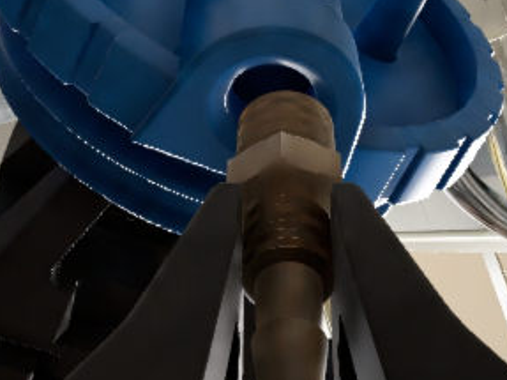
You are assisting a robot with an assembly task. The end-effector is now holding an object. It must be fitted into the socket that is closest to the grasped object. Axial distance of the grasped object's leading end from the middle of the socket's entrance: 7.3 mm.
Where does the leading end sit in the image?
(285, 126)
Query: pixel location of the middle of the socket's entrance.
(271, 110)
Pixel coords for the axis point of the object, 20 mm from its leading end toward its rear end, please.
(287, 228)
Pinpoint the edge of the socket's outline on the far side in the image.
(272, 157)
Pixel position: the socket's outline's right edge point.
(329, 108)
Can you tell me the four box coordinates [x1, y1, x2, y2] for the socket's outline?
[213, 60, 329, 157]
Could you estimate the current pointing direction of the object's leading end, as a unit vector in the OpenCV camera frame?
[0.02, -0.48, 0.88]
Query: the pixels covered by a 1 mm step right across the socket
6.7
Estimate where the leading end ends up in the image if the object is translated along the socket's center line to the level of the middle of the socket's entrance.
(284, 97)
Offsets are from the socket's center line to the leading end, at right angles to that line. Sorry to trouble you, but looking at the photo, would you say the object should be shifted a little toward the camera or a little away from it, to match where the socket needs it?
away
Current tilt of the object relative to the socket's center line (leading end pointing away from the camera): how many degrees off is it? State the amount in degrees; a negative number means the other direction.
-2
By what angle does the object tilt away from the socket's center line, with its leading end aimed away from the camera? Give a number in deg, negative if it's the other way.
-2
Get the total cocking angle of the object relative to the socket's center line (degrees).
2
